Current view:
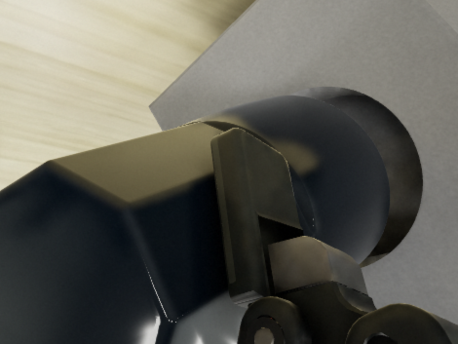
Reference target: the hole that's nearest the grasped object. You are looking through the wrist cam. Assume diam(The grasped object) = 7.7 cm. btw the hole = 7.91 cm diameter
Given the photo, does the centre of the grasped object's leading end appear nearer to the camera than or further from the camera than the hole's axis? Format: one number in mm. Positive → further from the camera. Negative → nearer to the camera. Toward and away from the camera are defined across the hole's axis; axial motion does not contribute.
+7.7
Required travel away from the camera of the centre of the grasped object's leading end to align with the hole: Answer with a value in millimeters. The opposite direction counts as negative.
-7.7
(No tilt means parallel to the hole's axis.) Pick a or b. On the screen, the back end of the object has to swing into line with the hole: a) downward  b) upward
b
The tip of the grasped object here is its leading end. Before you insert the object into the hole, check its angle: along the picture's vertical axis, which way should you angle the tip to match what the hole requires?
Down
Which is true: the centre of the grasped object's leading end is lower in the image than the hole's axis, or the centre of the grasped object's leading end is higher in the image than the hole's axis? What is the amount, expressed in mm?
Lower, 3.1 mm
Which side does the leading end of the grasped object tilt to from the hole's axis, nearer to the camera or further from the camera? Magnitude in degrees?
Further, 2 degrees
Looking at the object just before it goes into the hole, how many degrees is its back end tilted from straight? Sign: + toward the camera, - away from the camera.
+2°
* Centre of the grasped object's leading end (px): (289, 188)
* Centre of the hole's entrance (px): (320, 178)
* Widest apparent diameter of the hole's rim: 188 px
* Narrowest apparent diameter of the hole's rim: 180 px
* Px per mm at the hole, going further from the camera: 2.3
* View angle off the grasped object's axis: 22 degrees
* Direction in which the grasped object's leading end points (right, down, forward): [0.56, -0.07, 0.83]
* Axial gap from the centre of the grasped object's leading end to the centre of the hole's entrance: 16.6 mm
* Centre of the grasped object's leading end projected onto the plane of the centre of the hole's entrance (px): (304, 186)
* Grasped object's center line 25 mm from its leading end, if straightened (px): (262, 192)
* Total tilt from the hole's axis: 7 degrees
